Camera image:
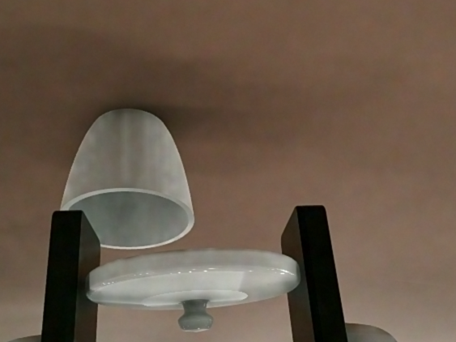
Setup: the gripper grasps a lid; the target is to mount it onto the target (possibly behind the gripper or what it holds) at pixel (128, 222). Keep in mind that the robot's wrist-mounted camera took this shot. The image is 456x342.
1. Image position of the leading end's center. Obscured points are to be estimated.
(193, 275)
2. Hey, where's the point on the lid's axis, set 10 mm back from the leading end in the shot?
(195, 316)
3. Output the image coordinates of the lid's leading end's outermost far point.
(186, 293)
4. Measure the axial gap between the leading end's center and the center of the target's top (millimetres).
28.9 mm
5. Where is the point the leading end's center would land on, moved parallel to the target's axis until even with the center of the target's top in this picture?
(188, 175)
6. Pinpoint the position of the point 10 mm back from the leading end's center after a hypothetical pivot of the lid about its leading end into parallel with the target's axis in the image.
(195, 315)
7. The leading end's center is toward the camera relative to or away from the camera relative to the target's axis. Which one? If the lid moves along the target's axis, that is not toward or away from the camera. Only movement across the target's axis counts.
toward
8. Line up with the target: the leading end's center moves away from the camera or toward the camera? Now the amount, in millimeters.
away, 28.0 mm
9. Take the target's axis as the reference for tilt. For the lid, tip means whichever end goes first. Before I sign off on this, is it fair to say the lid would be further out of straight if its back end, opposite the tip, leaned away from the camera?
Yes
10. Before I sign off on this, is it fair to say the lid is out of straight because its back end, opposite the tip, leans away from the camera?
Yes
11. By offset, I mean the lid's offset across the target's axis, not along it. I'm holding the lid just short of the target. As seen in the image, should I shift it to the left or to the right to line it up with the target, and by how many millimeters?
To the left, 17.8 mm
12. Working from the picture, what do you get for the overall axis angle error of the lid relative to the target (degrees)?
8 degrees
